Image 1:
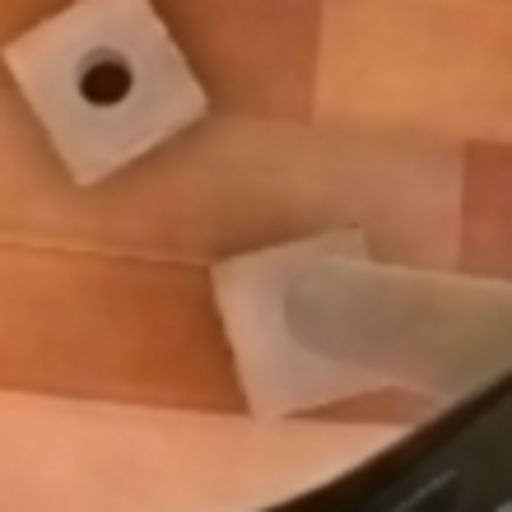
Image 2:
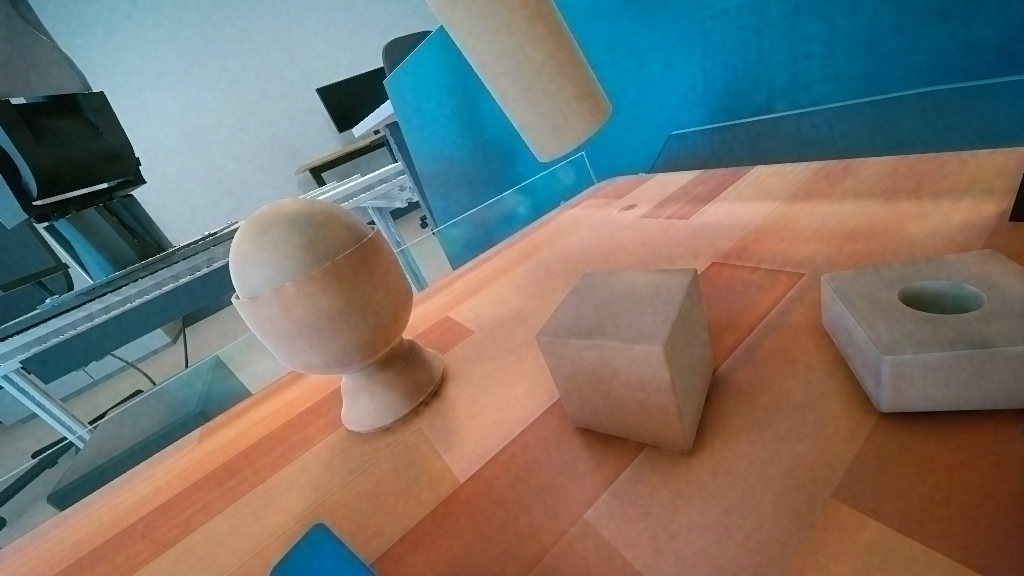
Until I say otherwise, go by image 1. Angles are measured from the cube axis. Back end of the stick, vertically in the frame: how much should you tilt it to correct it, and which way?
4°, up
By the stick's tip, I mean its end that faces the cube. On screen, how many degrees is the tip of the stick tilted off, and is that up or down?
4°, up
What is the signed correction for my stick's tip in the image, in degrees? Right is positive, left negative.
17°
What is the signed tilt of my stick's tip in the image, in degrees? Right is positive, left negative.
-17°
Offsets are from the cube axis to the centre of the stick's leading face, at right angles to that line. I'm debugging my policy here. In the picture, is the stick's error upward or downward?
Upward
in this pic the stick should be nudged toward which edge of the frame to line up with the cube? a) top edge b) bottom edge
b
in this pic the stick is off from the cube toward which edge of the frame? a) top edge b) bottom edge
a
